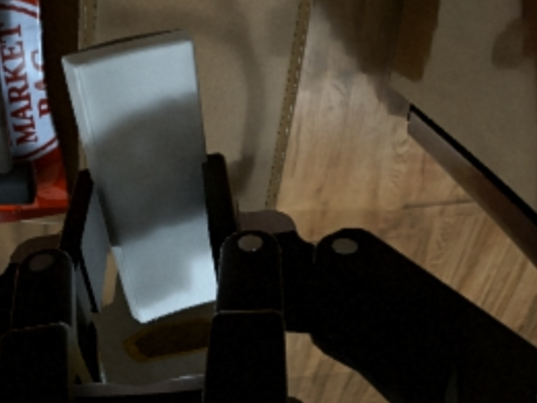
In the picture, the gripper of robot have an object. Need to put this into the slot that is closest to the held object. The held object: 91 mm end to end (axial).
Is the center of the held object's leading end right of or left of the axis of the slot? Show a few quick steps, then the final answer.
Leading end at (178, 304), slot at (183, 337)
Gap along the axis ≈ 17.1 mm
Pushed straight in, it lands at (175, 338)
Its miss has a component of 8.6 px left
Scale that way ≈ 2.8 px/mm
Offset = 8.6 / 2.8 = 3.1 mm
So: Left

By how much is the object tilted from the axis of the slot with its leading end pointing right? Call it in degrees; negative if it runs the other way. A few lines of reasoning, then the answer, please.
Leading end at (178, 304)
50 mm back along its center line: (153, 184)
If it were straight, that would be at (190, 174)
The difference has a component of 34.7 px left
At about 3.62 px/mm, that's 34.7 / 3.62 = 9.6 mm
Its rear end leans asin(9.6 / 50) = 11° that way, so its leading end points right
So: 11

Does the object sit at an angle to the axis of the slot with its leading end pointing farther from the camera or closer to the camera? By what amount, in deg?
Farther, 7 degrees
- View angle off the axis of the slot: 43 degrees
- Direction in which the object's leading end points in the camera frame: [0.11, 0.85, 0.52]
